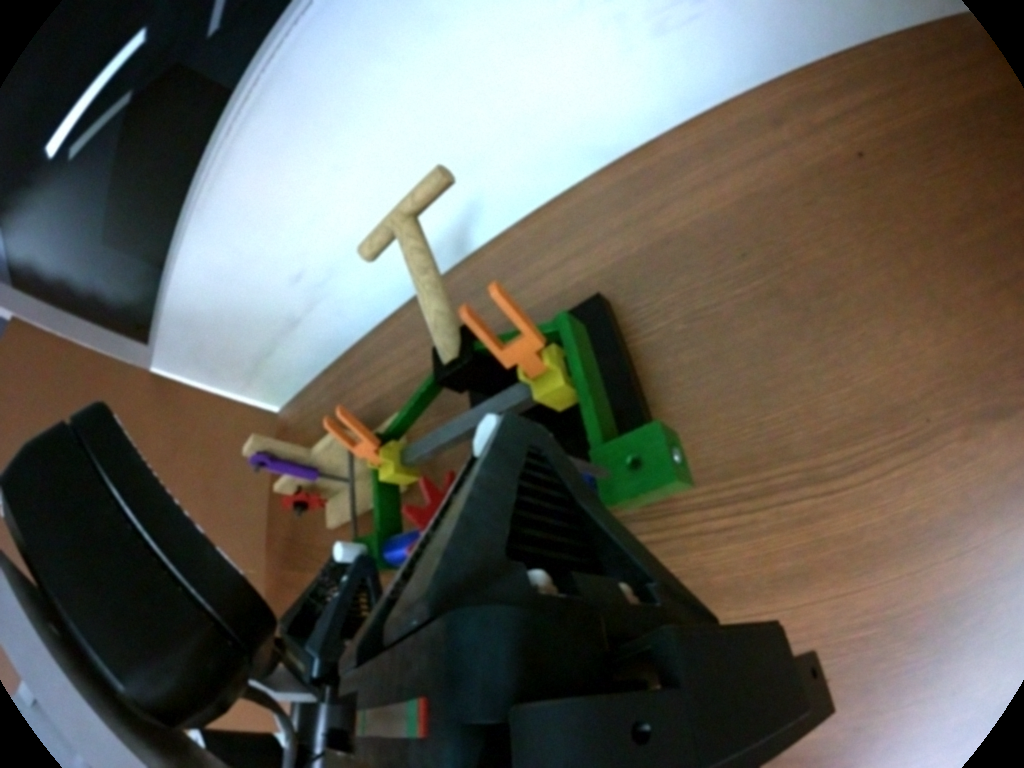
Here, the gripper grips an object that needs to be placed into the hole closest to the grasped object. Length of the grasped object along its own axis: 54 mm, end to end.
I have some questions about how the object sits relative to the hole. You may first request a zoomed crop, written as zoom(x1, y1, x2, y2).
zoom(560, 420, 670, 530)
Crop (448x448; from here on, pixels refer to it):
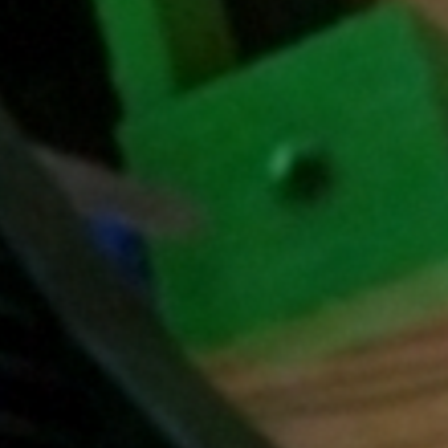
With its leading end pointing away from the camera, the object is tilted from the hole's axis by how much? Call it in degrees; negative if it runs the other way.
-20
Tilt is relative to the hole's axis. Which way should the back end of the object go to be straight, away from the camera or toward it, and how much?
Toward the camera, 20 degrees.
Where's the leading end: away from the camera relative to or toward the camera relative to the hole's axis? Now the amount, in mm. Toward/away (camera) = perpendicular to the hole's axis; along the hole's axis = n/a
Toward, 1.9 mm
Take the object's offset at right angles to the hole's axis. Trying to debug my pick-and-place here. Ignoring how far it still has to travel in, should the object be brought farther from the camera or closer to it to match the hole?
Farther
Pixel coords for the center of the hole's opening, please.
(303, 176)
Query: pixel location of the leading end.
(203, 224)
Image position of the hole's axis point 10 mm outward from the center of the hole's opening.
(264, 162)
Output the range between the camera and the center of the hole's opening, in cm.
17.7 cm
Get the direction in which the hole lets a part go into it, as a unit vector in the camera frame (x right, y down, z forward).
[0.64, 0.30, 0.71]
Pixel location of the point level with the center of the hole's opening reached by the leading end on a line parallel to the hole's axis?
(297, 248)
